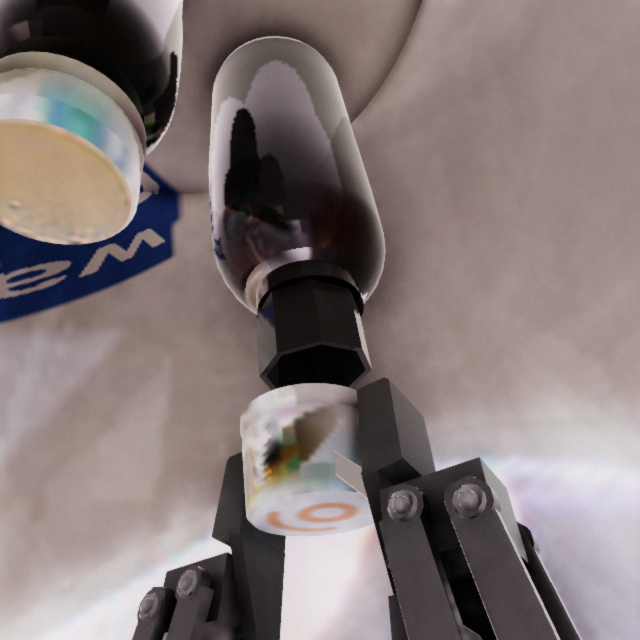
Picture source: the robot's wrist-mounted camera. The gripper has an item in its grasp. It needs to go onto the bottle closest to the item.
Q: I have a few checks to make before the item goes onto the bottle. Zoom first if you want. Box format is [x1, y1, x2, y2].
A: [120, 270, 430, 580]
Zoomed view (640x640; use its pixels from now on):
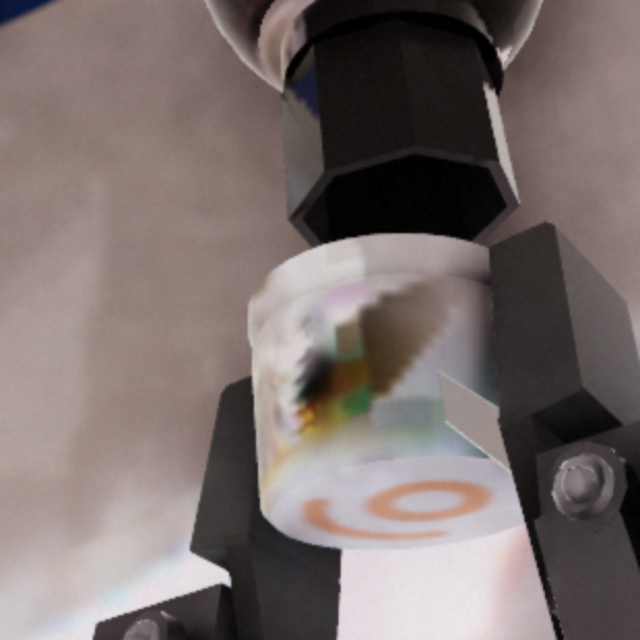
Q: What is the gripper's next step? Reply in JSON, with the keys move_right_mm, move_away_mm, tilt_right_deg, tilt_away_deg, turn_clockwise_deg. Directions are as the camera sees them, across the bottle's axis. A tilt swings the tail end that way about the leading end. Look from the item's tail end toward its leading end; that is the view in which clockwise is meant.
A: {"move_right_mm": 2.6, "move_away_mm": -2.0, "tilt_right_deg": 2, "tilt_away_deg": 3, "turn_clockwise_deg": 0}
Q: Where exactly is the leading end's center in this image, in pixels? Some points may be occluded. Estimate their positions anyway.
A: [394, 309]
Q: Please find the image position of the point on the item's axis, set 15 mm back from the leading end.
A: [406, 445]
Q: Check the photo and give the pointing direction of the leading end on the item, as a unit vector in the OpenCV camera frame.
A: [-0.09, -0.77, 0.63]
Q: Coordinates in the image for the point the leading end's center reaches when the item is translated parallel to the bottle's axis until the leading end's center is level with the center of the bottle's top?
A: [383, 224]
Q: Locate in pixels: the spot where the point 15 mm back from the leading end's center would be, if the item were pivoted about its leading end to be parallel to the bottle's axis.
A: [411, 446]
